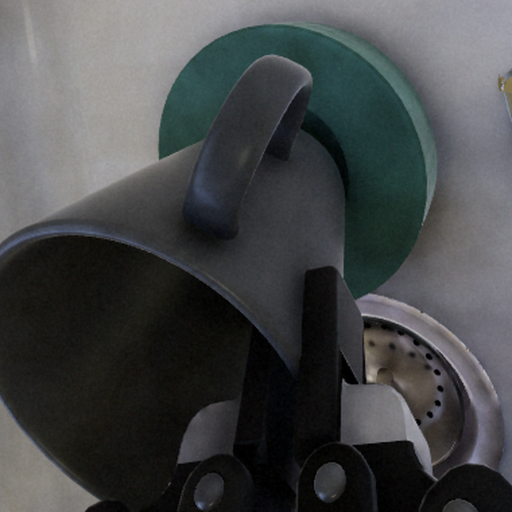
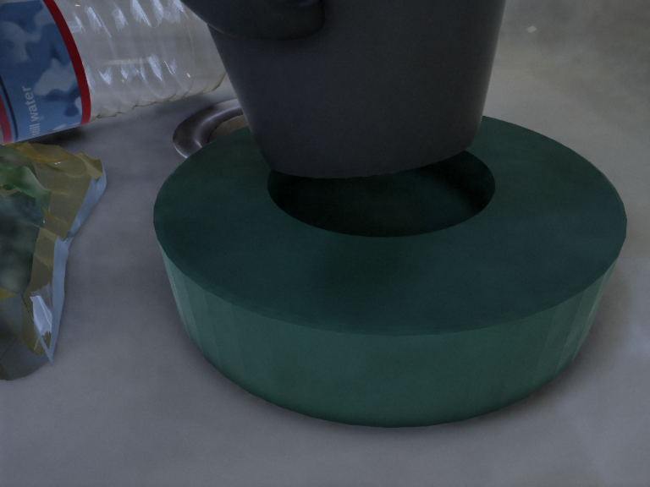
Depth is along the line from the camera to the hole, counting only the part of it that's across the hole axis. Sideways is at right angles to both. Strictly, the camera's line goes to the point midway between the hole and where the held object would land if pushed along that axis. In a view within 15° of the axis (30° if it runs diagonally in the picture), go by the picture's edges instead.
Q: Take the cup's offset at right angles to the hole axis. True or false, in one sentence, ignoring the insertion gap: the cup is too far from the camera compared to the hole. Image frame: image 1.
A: False, it is not too far from the camera.

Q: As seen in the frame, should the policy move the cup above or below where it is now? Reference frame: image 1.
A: Above

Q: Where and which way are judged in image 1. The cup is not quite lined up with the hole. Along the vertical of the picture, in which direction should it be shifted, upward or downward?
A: Upward

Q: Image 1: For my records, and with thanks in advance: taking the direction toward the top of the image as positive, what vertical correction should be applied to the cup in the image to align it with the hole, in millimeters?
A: +3.6 mm

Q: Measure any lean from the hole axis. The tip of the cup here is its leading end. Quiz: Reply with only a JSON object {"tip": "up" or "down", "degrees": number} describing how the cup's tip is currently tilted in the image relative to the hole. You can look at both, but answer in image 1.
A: {"tip": "up", "degrees": 11}
